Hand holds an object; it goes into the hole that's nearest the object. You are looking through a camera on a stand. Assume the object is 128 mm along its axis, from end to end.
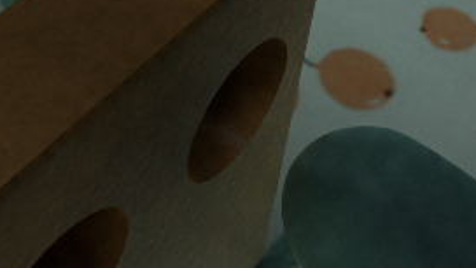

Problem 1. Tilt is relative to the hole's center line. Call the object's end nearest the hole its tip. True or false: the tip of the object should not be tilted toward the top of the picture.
True
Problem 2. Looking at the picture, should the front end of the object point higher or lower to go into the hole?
lower
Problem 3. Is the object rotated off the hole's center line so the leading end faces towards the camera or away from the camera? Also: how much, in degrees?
6 degrees away
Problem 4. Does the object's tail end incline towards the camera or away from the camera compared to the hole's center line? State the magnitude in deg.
6 degrees towards
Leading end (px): [298, 161]
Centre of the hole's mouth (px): [239, 111]
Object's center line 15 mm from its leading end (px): [363, 210]
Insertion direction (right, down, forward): [-0.77, -0.47, 0.43]
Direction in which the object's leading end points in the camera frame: [-0.70, -0.49, 0.53]
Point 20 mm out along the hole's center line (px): [326, 168]
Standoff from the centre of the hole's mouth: 14.8 mm
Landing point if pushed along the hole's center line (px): [236, 120]
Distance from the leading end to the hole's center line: 2.1 mm
